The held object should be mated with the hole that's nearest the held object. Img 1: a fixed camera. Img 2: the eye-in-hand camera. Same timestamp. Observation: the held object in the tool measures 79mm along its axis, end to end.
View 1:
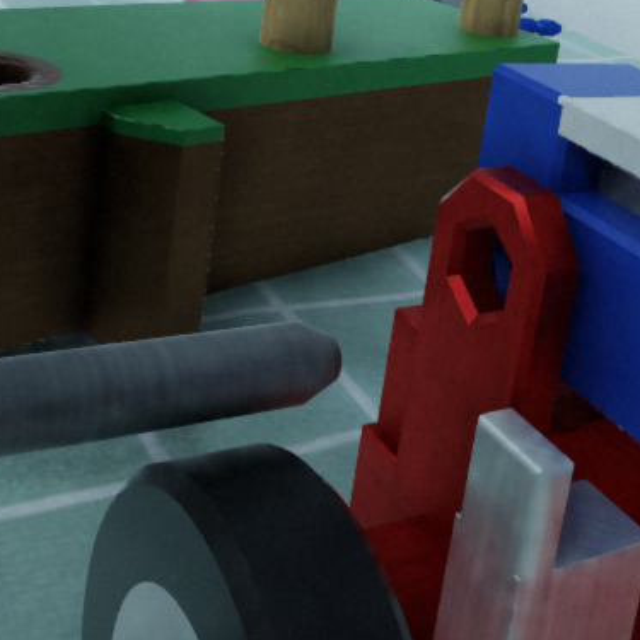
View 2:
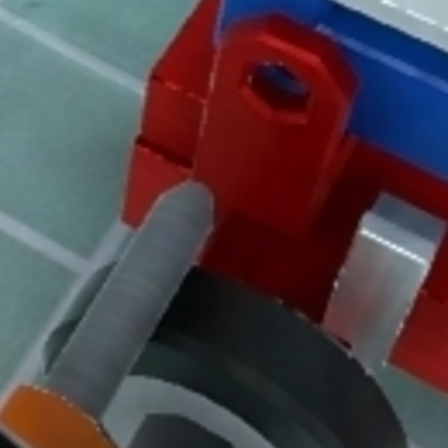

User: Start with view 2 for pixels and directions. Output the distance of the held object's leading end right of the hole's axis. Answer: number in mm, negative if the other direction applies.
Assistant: -2
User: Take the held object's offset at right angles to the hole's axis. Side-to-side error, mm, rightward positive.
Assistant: -2 mm
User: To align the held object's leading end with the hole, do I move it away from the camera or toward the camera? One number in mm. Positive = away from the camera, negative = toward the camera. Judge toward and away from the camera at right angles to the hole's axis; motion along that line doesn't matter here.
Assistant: -10
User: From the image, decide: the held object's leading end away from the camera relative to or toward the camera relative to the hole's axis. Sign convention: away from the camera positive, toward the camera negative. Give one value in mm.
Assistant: 10
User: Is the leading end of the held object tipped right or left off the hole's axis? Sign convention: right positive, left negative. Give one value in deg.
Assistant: -1
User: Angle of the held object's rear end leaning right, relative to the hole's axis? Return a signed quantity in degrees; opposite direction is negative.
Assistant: 1
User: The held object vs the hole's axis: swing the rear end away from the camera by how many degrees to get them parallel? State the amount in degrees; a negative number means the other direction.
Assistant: 1
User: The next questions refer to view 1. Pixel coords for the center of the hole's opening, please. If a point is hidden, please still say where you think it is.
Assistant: (478, 270)
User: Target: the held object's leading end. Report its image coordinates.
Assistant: (332, 357)
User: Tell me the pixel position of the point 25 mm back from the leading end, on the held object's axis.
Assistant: (73, 396)
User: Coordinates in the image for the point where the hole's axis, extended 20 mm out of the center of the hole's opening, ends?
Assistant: (296, 292)
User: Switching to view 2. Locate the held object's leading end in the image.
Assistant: (198, 191)
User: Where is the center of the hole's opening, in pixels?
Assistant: (275, 93)
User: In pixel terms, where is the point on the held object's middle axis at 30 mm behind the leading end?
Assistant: (89, 372)
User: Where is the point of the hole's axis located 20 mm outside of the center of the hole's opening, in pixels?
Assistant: (209, 202)
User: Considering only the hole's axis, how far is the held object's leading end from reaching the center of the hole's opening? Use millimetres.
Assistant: 13 mm
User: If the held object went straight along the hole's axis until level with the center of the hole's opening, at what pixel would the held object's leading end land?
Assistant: (240, 123)
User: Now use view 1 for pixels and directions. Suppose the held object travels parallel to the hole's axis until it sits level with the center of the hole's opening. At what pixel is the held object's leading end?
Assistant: (444, 339)
